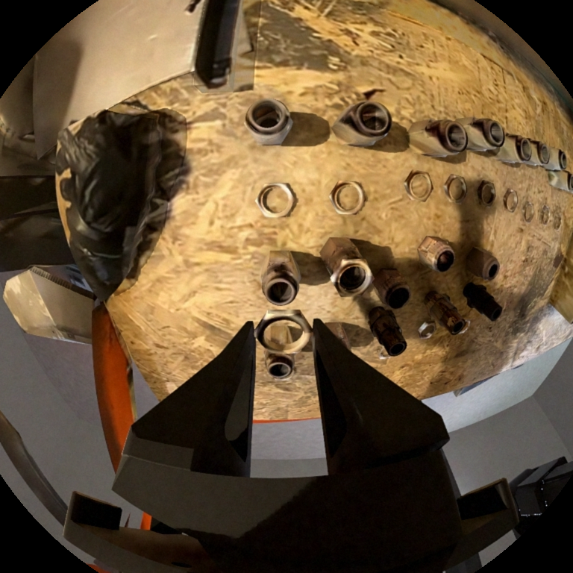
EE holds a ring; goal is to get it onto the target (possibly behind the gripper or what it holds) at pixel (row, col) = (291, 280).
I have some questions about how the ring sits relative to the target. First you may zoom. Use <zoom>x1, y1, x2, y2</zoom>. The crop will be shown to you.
<zoom>200, 240, 310, 350</zoom>
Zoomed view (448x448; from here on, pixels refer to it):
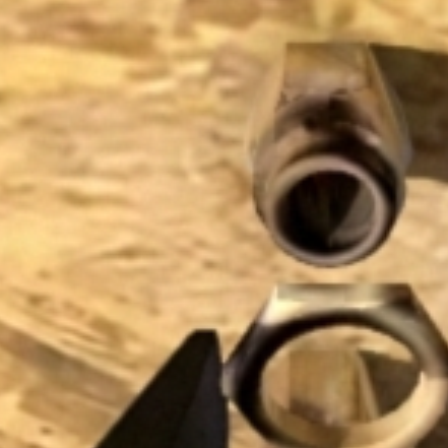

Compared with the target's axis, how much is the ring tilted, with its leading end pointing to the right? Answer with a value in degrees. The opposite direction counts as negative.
1

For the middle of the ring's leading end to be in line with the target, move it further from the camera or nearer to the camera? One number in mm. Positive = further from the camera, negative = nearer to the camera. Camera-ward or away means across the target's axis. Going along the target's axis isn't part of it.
2

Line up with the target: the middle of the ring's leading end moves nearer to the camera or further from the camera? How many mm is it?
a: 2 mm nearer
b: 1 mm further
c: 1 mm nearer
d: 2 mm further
d
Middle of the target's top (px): (330, 211)
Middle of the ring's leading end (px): (342, 369)
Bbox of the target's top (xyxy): [262, 150, 397, 268]
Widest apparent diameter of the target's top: 135 px
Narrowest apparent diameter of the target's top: 117 px
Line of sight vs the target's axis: 29 degrees
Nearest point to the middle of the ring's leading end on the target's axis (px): (338, 381)
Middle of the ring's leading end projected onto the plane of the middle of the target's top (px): (333, 200)
